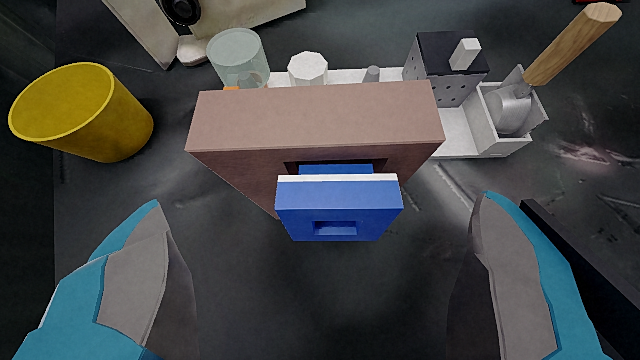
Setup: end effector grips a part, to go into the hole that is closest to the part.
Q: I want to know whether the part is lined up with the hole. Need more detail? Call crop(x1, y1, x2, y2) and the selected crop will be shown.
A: crop(200, 40, 480, 320)
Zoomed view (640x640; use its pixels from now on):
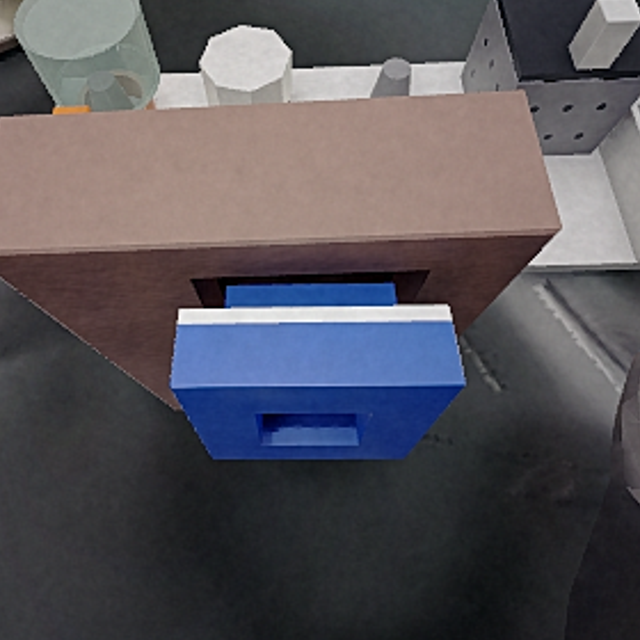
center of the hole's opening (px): [307, 318]
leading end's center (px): [307, 324]
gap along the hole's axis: 4.3 mm
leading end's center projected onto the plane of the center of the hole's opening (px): [306, 306]
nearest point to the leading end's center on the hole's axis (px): [308, 336]
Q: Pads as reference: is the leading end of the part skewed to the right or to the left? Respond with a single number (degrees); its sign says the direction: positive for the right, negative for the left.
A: 0
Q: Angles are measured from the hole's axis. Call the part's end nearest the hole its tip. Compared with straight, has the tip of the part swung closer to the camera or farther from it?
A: farther
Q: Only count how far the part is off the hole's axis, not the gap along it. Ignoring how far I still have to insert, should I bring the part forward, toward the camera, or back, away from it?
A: I should bring it back.
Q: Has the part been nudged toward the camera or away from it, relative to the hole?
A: Toward it
